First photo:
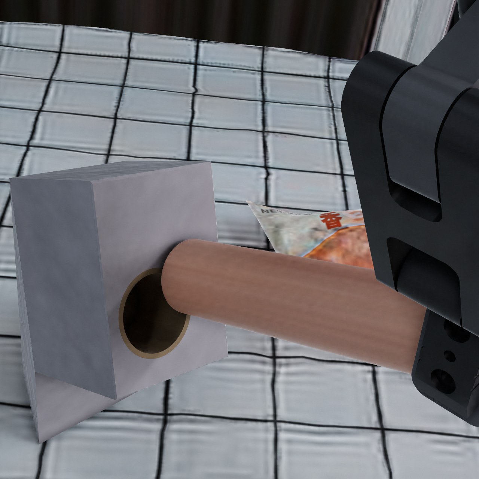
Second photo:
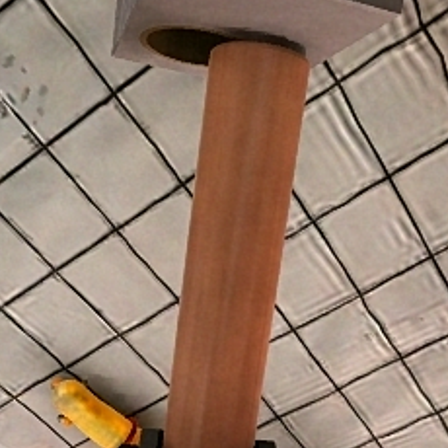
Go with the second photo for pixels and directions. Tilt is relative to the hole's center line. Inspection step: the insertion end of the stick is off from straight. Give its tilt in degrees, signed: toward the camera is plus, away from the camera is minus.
3°
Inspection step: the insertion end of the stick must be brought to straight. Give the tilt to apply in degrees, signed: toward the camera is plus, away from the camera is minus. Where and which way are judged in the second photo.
-3°
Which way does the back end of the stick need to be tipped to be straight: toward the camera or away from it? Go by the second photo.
The back end needs to be tipped toward the camera.
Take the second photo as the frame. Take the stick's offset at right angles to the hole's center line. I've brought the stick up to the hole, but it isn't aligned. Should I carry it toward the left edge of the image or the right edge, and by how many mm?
The left edge, 16.7 mm
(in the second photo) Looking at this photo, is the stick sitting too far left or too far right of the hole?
It's sitting too far right.
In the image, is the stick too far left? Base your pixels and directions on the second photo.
No
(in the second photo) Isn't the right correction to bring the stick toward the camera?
No
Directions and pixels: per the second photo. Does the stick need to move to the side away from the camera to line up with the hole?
Yes
